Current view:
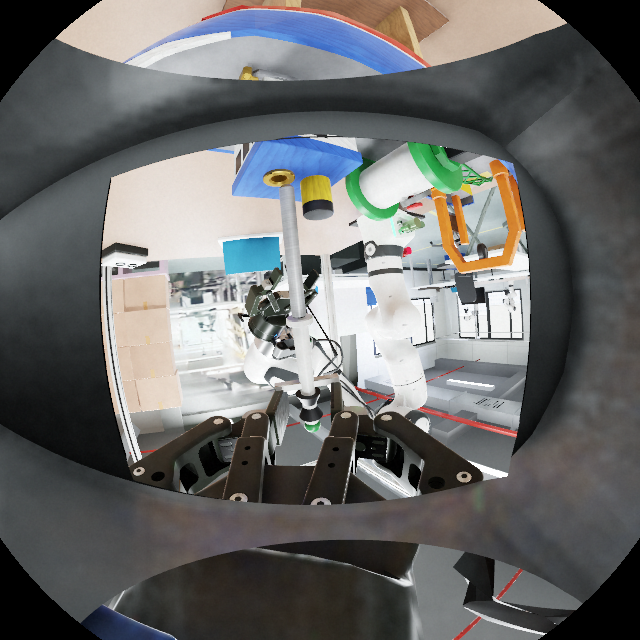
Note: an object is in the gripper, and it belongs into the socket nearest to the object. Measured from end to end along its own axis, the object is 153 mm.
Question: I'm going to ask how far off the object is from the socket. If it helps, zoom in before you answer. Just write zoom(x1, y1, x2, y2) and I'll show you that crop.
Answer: zoom(230, 140, 330, 240)
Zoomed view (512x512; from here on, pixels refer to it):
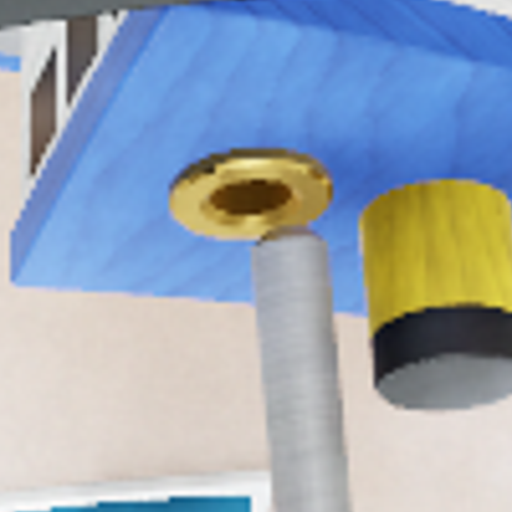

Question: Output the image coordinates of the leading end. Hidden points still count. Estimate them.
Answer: [287, 229]

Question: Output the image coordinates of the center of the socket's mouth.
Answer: [251, 204]

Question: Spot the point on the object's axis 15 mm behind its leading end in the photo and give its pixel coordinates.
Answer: [300, 369]

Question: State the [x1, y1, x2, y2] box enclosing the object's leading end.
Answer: [251, 221, 323, 237]

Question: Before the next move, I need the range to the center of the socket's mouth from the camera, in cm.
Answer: 14.7 cm

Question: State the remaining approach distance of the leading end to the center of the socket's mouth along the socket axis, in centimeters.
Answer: 0.34 cm

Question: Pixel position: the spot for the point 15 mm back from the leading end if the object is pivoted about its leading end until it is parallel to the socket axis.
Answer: [297, 359]

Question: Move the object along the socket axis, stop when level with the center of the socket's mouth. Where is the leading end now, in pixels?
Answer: [285, 201]

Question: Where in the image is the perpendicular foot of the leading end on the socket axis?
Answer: [253, 232]

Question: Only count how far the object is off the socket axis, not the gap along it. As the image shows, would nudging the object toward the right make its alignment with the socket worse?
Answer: Yes

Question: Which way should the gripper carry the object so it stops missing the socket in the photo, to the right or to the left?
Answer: It should carry it to the left.

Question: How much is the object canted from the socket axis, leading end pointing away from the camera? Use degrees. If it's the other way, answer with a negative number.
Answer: -16

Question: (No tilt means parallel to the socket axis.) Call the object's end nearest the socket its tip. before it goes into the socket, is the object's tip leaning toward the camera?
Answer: yes
